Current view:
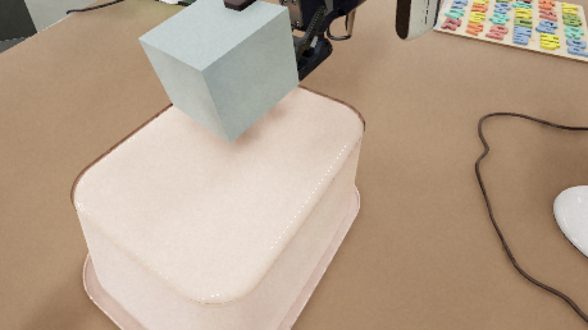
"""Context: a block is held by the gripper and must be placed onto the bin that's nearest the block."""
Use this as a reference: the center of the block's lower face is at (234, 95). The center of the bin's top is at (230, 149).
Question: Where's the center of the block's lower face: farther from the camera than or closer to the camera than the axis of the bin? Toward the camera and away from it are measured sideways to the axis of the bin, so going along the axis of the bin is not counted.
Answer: farther
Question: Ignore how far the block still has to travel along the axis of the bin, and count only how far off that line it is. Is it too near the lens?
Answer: No
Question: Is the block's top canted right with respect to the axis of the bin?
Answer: no
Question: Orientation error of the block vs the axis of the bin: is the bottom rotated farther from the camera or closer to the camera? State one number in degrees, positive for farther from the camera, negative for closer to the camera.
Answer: 4
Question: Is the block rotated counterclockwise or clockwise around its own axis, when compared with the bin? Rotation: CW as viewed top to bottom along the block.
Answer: clockwise
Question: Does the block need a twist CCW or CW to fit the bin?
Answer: It needs a 12° twist CCW.
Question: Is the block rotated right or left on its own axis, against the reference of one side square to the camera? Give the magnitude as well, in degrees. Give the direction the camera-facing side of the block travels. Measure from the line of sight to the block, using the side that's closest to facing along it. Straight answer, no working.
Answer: right, 30°
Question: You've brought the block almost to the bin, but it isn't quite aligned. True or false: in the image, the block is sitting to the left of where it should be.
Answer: False
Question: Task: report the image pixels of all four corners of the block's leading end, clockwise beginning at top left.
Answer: (173, 106), (237, 57), (299, 84), (230, 144)
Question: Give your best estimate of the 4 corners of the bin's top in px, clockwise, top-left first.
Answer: (80, 188), (234, 70), (355, 117), (221, 293)
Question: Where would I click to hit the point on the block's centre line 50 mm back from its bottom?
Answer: (219, 53)
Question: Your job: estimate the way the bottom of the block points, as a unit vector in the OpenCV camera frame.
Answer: [0.27, 0.64, 0.72]
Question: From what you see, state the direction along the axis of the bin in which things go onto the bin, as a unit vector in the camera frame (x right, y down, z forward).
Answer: [0.02, 0.72, 0.70]
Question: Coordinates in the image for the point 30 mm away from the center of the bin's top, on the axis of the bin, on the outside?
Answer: (229, 127)
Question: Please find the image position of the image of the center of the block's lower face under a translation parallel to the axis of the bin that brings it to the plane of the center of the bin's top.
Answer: (234, 128)
